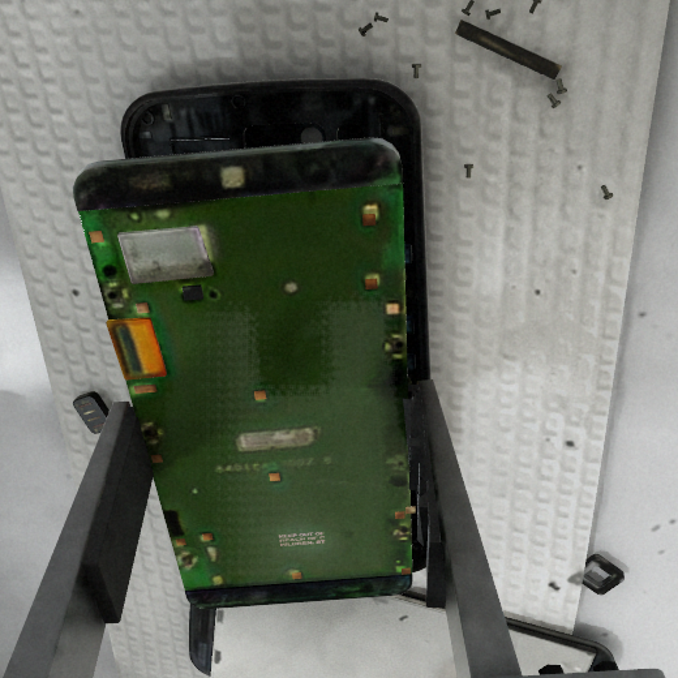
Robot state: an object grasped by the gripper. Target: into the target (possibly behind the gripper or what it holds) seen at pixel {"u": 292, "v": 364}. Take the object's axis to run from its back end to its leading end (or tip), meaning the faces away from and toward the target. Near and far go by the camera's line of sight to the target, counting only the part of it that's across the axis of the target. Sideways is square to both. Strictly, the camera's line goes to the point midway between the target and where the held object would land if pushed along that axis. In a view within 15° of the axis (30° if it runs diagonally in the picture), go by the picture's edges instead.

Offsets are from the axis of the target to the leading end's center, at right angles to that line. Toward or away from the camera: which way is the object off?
Away from the camera
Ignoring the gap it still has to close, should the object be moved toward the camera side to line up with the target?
Yes
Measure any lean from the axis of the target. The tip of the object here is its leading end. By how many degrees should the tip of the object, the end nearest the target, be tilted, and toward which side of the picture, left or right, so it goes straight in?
16° to the right
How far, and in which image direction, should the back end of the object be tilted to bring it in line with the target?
16° to the left
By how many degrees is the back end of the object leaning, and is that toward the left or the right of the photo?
16°, toward the right.
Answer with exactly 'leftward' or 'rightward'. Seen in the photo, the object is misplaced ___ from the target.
rightward
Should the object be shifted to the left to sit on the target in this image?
Yes
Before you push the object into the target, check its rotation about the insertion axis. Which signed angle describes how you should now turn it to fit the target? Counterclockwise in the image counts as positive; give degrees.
+2°
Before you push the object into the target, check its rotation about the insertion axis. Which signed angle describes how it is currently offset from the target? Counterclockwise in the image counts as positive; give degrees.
-2°
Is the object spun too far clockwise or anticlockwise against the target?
clockwise
